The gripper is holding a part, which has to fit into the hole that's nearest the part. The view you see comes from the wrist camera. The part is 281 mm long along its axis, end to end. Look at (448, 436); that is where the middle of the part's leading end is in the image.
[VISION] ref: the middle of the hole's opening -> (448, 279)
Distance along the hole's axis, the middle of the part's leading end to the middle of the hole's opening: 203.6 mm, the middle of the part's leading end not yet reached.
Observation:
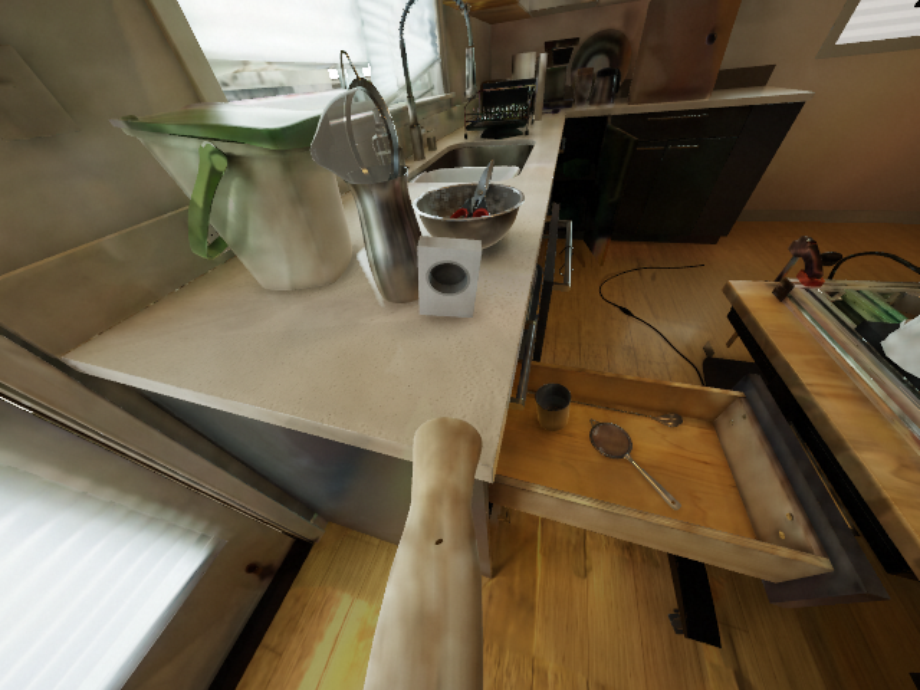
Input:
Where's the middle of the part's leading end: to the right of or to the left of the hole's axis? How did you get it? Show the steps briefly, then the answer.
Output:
Leading end at (448, 436), hole at (448, 279)
Gap along the axis ≈ 203.6 mm
Pushed straight in, it lands at (453, 279)
Its miss has a component of 5.7 px right
Scale that way ≈ 0.83 px/mm
Offset = 5.7 / 0.83 = 6.9 mm
Answer: Right
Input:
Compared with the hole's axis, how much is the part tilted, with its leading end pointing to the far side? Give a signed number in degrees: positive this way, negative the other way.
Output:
16
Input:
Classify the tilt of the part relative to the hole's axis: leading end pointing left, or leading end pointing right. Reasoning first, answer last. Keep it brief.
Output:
Leading end at (448, 436)
50 mm back along its center line: (442, 508)
If it were straight, that would be at (445, 520)
The difference has a component of 4.5 px left
At about 1.85 px/mm, that's 4.5 / 1.85 = 2.4 mm
Its rear end leans asin(2.4 / 50) = 3° that way, so its leading end points right
Answer: Right
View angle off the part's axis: 46°
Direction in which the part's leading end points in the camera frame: [0.03, -0.47, 0.88]
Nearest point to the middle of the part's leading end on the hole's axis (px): (438, 435)
